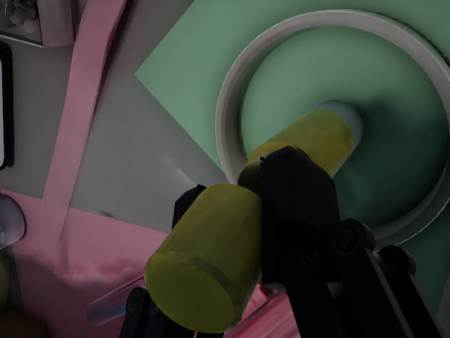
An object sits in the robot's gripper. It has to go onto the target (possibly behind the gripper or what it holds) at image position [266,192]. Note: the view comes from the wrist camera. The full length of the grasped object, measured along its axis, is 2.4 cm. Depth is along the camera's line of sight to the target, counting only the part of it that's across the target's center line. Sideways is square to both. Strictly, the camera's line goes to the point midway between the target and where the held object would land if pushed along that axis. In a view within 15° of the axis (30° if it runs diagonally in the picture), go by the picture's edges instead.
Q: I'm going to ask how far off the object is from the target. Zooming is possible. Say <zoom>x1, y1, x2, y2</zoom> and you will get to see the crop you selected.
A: <zoom>130, 80, 360, 310</zoom>
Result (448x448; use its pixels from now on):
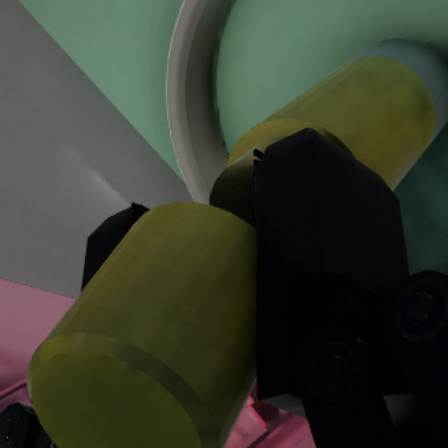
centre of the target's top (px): [265, 218]
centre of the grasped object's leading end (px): [205, 276]
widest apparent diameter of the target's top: 129 px
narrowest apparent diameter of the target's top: 108 px
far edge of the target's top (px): [227, 254]
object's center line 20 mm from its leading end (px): [131, 396]
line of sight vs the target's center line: 32°
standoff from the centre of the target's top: 0.0133 m
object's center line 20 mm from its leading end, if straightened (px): [116, 361]
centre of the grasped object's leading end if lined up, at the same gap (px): [221, 260]
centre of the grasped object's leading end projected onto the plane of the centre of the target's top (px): [250, 233]
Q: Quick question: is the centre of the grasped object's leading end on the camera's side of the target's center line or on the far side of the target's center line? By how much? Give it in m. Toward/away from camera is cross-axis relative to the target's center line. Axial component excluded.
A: far side, 0.0033 m
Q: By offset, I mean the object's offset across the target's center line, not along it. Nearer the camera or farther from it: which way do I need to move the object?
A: Nearer the camera.
